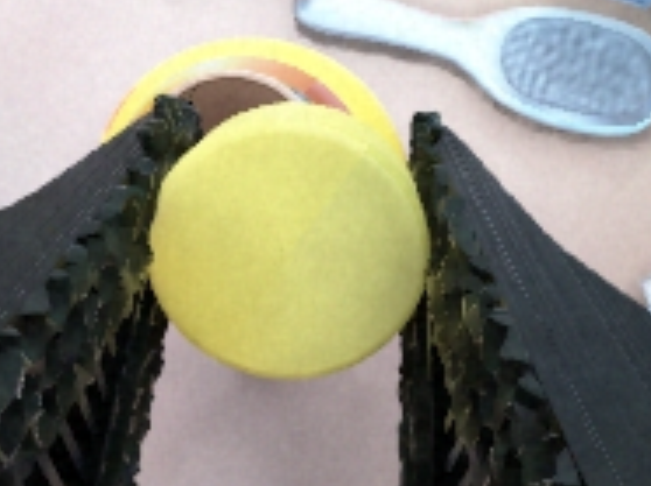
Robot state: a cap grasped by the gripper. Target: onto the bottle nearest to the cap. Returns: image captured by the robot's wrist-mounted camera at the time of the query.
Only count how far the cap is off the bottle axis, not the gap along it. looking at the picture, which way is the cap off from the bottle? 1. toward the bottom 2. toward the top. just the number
1

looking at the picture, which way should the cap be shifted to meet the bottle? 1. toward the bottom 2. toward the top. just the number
2

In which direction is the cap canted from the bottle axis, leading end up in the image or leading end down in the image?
Up

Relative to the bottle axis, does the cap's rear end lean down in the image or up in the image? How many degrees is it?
Down, 15.4°

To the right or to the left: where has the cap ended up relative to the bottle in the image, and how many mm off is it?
To the right, 9 mm

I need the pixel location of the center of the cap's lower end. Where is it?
(295, 221)

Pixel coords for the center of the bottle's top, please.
(229, 155)

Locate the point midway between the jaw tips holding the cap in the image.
(301, 148)

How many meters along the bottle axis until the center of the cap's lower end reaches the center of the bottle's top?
Unclear from nearly end-on: about 0.005 to 0.017 m. A look from the side would help.

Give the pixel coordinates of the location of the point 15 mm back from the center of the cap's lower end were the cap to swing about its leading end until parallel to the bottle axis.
(295, 216)

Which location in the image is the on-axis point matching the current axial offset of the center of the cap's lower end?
(222, 144)

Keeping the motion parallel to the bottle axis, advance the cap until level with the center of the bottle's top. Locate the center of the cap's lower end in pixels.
(295, 224)
